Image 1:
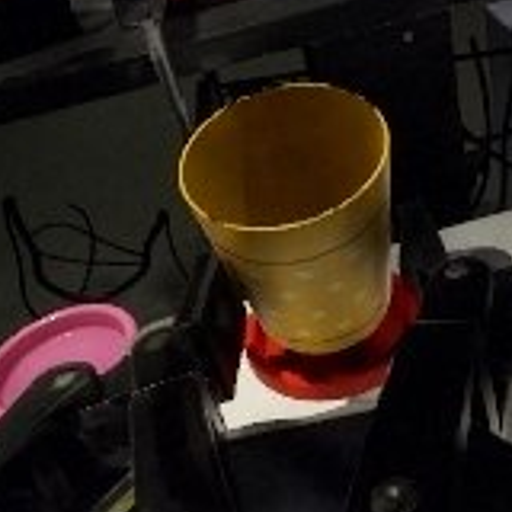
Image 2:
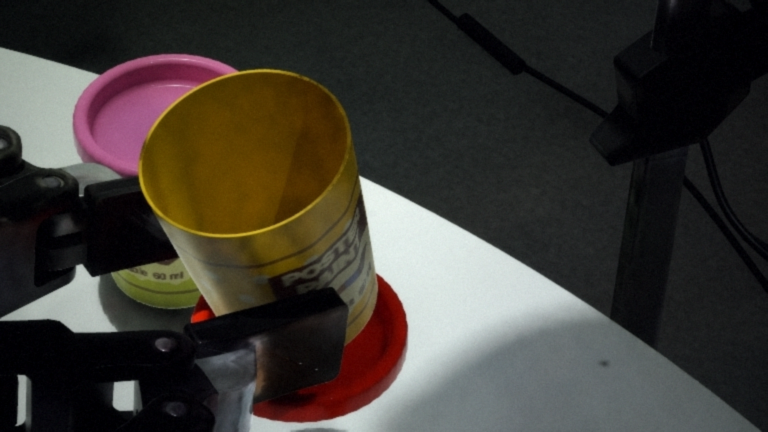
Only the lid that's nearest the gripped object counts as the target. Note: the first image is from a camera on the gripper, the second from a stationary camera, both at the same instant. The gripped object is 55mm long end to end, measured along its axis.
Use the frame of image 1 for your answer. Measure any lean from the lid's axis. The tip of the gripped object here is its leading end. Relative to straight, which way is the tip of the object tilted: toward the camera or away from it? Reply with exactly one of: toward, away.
away

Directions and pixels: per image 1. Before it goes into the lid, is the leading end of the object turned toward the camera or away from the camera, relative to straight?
away

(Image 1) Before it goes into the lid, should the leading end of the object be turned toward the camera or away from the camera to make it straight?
toward

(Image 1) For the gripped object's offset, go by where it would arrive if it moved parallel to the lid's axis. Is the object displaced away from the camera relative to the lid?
Yes

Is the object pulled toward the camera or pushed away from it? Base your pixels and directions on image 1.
pushed

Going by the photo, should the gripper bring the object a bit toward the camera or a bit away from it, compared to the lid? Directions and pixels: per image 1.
A bit toward the camera, 0.6 mm.
